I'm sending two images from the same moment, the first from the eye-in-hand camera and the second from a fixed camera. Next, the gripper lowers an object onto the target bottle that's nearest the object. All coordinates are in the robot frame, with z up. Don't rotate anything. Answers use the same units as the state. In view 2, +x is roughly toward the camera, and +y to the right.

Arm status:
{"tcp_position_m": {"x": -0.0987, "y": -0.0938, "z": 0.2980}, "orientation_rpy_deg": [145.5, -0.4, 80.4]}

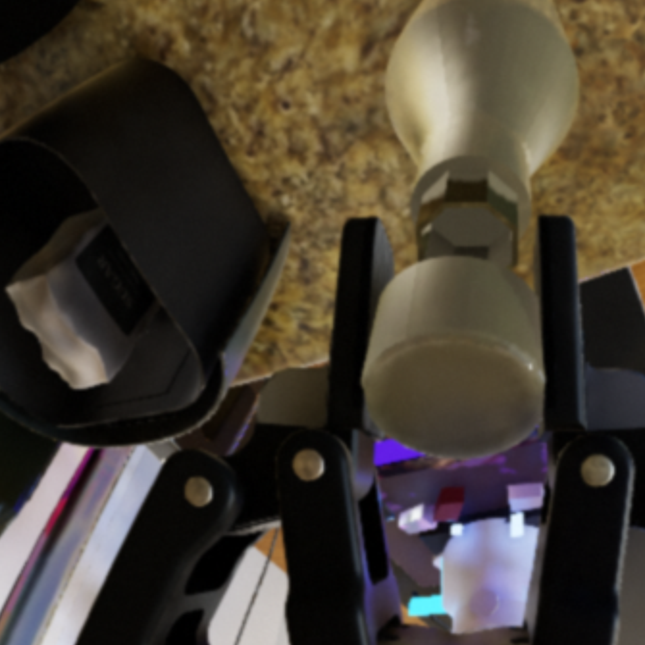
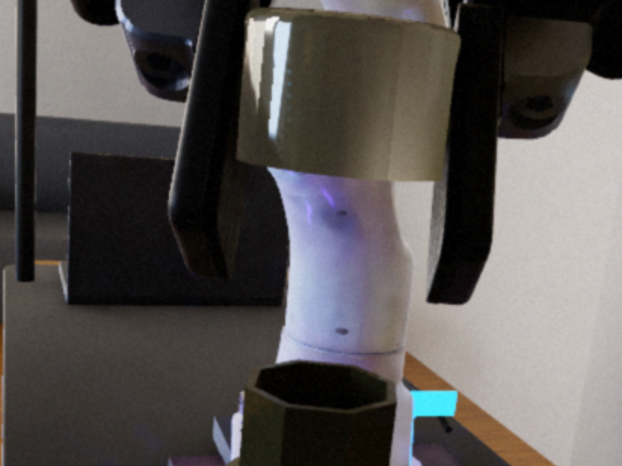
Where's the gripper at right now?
{"x": -0.0987, "y": -0.0938, "z": 0.2980}
